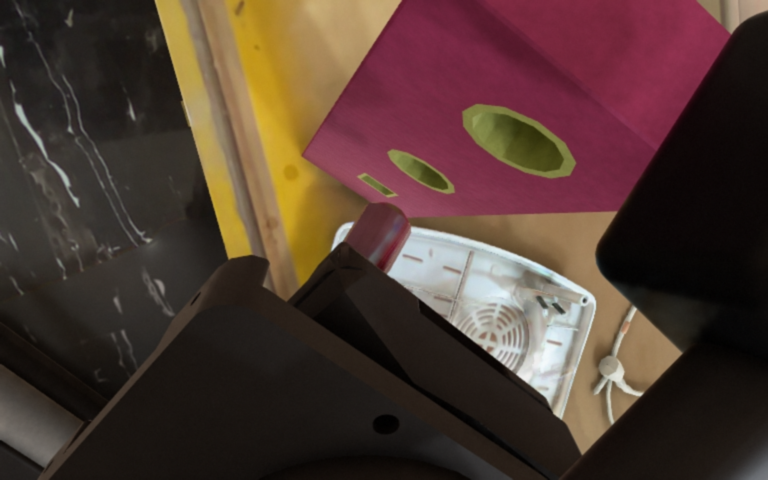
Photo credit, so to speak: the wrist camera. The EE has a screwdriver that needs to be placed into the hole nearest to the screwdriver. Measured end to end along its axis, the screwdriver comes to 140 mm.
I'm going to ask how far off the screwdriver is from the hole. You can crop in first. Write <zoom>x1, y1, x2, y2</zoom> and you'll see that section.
<zoom>320, 130, 500, 310</zoom>
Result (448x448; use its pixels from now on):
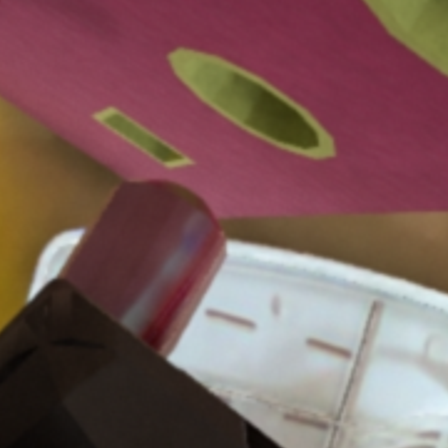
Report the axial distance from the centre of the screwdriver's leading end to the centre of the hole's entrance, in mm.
20.9
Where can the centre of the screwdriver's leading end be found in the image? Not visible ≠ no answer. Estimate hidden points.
(180, 203)
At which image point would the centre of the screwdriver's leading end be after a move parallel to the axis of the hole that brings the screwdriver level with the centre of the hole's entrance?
(248, 92)
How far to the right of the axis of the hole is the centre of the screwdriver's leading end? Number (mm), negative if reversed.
-1.5
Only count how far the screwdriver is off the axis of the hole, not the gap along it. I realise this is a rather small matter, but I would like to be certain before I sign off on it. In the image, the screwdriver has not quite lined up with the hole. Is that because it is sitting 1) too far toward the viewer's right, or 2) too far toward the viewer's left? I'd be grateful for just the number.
2
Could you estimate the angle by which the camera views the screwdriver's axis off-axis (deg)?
65
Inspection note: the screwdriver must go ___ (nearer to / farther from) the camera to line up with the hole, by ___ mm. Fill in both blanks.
Farther from, 5.5 mm
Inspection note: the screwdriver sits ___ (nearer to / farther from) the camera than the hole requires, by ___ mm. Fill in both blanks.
Nearer to, 5.5 mm
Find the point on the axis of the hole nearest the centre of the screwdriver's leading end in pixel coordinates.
(185, 212)
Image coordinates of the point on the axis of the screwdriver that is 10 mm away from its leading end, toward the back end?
(150, 253)
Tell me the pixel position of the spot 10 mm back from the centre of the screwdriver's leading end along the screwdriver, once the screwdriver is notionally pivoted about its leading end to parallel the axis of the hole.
(147, 256)
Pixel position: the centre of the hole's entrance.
(251, 105)
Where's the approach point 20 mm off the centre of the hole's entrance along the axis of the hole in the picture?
(188, 208)
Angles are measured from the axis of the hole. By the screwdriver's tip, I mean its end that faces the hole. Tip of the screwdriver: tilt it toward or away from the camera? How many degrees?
Toward, 16°
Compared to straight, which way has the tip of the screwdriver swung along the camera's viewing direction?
Away from the camera
